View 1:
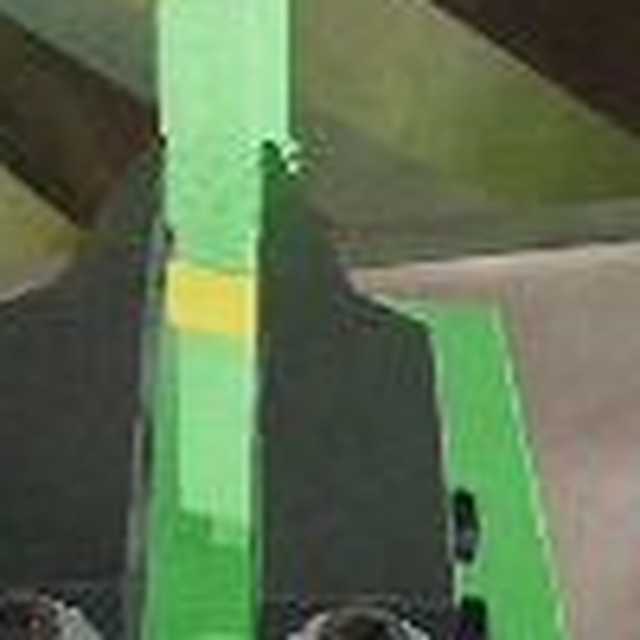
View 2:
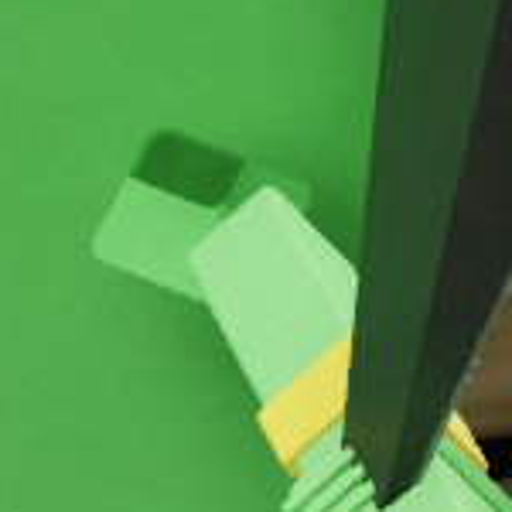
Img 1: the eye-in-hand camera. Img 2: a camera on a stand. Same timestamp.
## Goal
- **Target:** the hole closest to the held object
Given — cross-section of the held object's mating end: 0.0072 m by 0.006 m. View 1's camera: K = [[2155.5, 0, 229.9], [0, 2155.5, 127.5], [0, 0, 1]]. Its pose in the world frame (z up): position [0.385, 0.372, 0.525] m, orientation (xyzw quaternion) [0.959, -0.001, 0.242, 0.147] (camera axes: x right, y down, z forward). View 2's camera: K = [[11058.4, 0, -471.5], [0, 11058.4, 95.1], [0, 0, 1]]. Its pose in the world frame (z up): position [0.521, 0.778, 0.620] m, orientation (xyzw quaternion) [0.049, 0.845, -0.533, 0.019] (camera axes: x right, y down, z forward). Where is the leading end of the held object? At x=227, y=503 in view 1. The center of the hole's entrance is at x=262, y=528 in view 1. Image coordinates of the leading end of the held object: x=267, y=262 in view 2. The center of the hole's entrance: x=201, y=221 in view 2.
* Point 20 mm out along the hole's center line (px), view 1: x=278, y=325
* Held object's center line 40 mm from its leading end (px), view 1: x=223, y=90
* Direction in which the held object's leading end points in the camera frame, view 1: [0.01, 0.93, 0.35]
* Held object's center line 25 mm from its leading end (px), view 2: x=383, y=471
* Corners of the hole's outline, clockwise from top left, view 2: x=156, y=123, x=318, y=188, x=247, y=319, x=85, y=254
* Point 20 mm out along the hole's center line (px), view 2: x=250, y=401
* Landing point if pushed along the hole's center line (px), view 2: x=261, y=241
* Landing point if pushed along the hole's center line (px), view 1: x=226, y=526
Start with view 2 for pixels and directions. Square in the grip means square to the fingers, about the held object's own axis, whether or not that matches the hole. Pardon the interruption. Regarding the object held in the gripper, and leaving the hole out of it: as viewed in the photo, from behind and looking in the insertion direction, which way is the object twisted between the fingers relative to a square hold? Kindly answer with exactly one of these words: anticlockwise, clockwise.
clockwise
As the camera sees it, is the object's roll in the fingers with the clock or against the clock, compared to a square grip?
with the clock
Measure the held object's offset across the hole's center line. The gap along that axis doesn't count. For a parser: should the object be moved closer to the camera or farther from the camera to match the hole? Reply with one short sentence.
It should be moved closer to the camera.
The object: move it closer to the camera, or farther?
Closer
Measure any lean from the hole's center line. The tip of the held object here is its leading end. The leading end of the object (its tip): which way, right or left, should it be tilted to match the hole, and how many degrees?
Right, 6°
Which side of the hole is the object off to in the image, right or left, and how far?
Right, 3 mm
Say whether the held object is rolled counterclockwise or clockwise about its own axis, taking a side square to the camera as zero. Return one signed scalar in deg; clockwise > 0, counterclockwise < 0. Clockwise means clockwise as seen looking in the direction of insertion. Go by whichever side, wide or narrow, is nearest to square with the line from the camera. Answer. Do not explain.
-14
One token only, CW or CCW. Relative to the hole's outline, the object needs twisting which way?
CCW
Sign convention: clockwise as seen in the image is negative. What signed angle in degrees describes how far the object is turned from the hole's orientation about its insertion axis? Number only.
-23
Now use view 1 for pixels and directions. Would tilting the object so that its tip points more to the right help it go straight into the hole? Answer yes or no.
no
